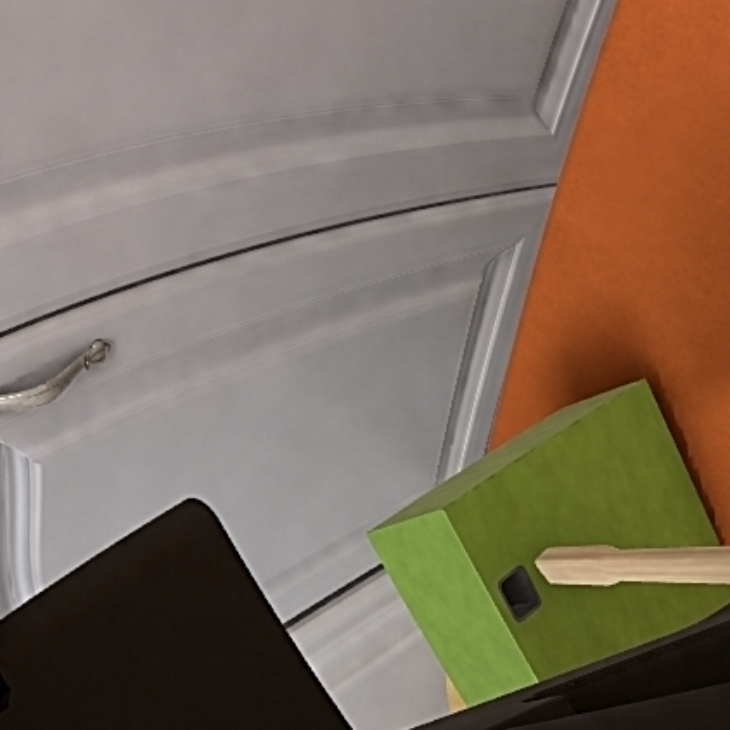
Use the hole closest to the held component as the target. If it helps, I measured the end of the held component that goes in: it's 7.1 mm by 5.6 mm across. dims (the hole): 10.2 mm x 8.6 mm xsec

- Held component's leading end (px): [548, 565]
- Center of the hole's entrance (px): [519, 593]
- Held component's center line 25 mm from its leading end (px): [603, 565]
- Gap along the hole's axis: 13.5 mm
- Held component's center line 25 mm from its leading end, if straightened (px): [627, 551]
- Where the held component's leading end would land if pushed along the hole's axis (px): [512, 572]

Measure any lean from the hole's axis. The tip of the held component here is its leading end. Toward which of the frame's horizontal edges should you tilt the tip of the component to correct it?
Toward the bottom edge

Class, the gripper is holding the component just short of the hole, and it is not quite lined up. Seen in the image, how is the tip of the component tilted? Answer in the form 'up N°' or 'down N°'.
up 5°

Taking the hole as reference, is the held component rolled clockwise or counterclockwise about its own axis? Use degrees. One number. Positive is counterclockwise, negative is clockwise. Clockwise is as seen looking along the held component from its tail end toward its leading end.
+10

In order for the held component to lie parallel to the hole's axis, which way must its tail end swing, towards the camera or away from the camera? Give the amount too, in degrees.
15° away

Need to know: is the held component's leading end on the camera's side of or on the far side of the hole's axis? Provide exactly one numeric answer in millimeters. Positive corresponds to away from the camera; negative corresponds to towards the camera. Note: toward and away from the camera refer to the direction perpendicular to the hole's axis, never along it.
-1.3

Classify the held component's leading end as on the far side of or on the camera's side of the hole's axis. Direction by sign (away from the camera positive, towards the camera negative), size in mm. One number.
-1.3
